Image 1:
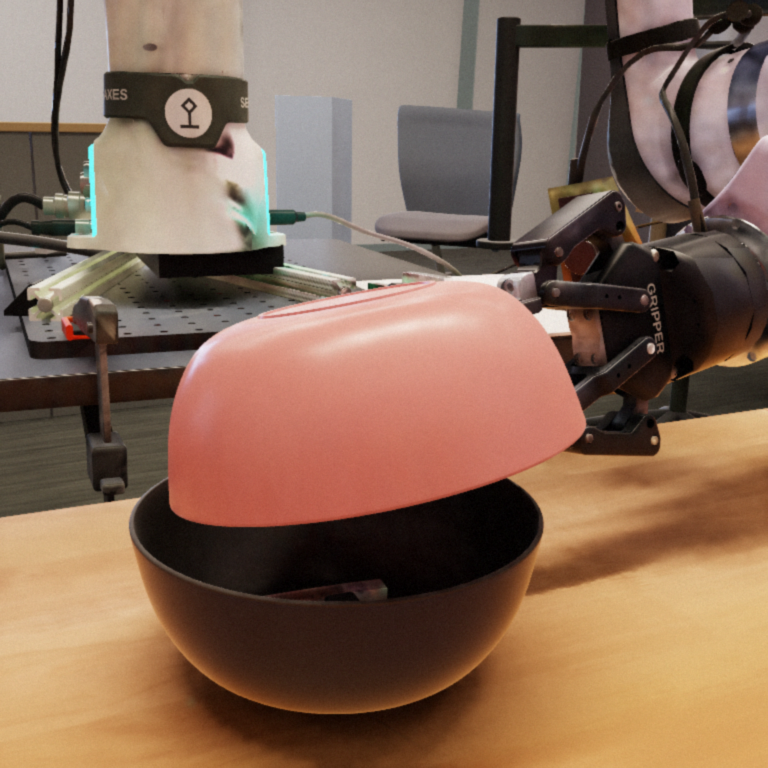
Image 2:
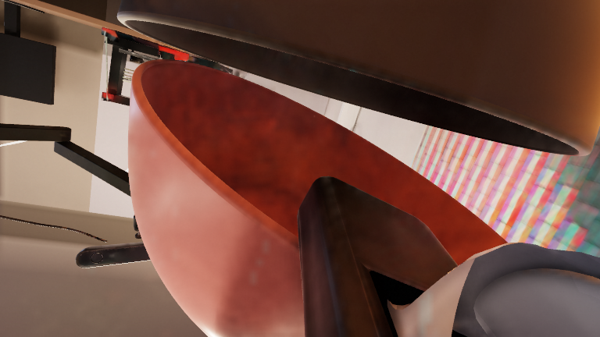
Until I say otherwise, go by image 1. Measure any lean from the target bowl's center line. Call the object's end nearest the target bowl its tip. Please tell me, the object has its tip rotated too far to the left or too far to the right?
Too far to the right.

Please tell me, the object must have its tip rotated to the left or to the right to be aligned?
To the left.

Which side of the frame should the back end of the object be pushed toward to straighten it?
Right

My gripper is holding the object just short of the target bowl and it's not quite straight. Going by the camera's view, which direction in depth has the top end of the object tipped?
Away from the camera

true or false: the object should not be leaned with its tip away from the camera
false

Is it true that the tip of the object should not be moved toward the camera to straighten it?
Yes

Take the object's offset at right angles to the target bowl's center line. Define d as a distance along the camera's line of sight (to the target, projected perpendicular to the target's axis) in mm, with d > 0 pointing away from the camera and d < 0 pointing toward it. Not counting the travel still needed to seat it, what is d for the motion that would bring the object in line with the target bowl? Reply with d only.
2.5

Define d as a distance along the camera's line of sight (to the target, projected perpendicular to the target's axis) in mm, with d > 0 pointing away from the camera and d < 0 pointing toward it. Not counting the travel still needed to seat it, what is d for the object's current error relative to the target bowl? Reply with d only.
-2.5

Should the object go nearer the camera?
No

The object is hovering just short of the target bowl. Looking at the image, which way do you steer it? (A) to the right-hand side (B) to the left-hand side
B
